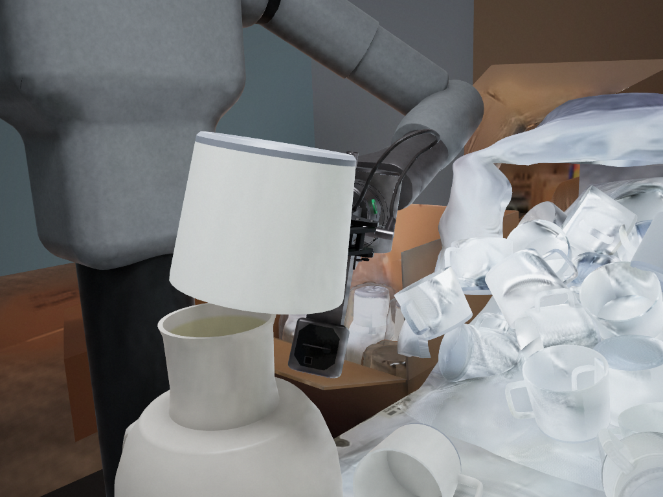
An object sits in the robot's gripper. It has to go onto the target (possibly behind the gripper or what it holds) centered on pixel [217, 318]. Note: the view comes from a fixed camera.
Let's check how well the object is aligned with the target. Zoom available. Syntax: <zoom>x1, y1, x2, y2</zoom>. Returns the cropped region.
<zoom>60, 90, 400, 430</zoom>
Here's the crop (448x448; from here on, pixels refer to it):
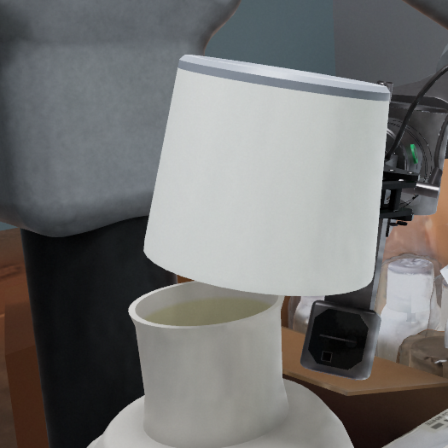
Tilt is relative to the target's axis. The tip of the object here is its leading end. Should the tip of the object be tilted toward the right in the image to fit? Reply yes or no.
yes
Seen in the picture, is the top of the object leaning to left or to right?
right
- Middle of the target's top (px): (207, 301)
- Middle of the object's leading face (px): (260, 258)
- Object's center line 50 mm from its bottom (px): (278, 135)
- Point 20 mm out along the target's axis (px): (203, 253)
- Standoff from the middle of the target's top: 16.8 mm
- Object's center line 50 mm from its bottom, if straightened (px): (252, 134)
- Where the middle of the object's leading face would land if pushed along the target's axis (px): (263, 298)
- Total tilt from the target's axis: 11°
